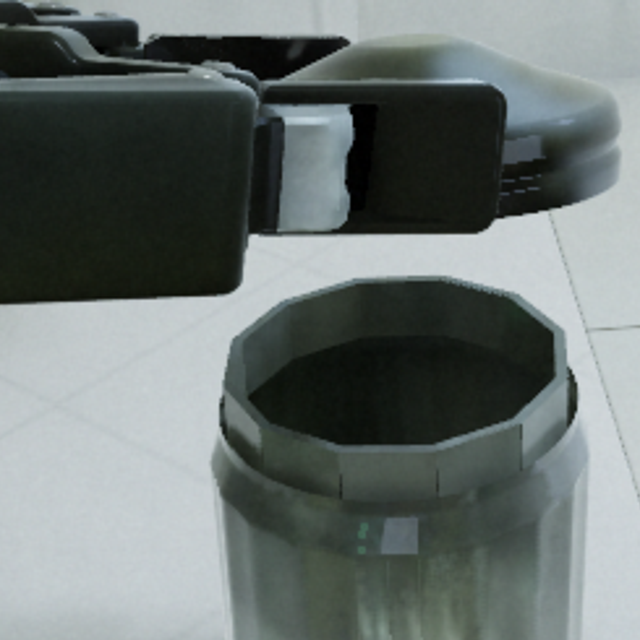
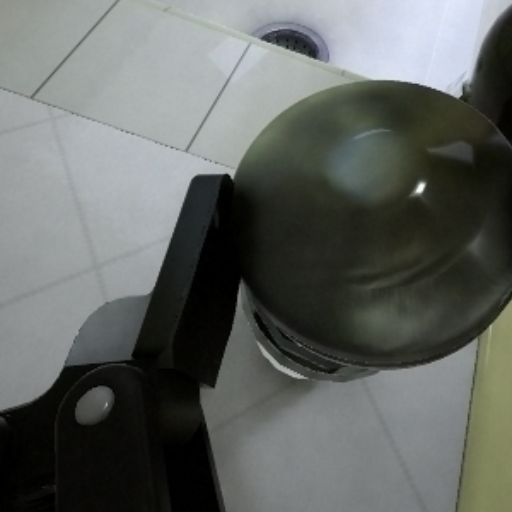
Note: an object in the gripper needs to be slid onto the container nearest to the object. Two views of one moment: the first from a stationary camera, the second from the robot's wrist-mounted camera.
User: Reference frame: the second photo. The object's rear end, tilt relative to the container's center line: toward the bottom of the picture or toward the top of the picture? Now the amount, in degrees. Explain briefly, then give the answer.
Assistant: Leading end at [379, 215]
20 mm back along its center line: [377, 171]
If it were straight, that would be at [401, 181]
The difference has a component of 9.3 px toward the top of the picture
At about 4.48 px/mm, that's 9.3 / 4.48 = 2.1 mm
Its rear end leans asin(2.1 / 20) = 6° that way, so its leading end points toward the bottom of the picture
So: 6° up

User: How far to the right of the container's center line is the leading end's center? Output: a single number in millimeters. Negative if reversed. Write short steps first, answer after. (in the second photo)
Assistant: Leading end at [379, 215], container at [347, 261]
Gap along the axis ≈ 35.0 mm
Pushed straight on, it lands at [354, 253]
Its miss has a component of 7.3 px to the right
Scale that way ≈ 3.12 px/mm
Offset = 7.3 / 3.12 = 2.3 mm
So: 2.3

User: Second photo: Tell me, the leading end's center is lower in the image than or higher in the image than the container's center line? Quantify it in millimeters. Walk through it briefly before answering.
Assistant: Leading end at [379, 215], container at [347, 261]
Gap along the axis ≈ 35.0 mm
Pushed straight on, it lands at [354, 253]
Its miss has a component of 8.1 px toward the top of the picture
Scale that way ≈ 3.12 px/mm
Offset = 8.1 / 3.12 = 2.6 mm
So: 2.6 mm higher

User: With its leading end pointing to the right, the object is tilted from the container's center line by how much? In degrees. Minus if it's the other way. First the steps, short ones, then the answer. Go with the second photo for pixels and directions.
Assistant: Leading end at [379, 215]
20 mm back along its center line: [377, 171]
If it were straight, that would be at [401, 181]
The difference has a component of 23.1 px to the left
At about 4.84 px/mm, that's 23.1 / 4.84 = 4.8 mm
Its rear end leans asin(4.8 / 20) = 14° that way, so its leading end points to the right
So: 14
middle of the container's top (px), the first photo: [393, 356]
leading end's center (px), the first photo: [408, 180]
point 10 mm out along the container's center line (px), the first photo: [392, 307]
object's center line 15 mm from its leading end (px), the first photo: [408, 89]
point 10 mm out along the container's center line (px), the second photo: [352, 252]
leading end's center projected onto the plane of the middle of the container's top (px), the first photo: [412, 359]

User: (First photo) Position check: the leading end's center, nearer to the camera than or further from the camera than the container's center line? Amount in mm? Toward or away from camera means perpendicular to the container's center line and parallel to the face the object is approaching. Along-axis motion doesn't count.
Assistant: 1.3 mm nearer

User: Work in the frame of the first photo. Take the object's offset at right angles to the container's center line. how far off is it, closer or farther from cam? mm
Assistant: closer, 1.3 mm
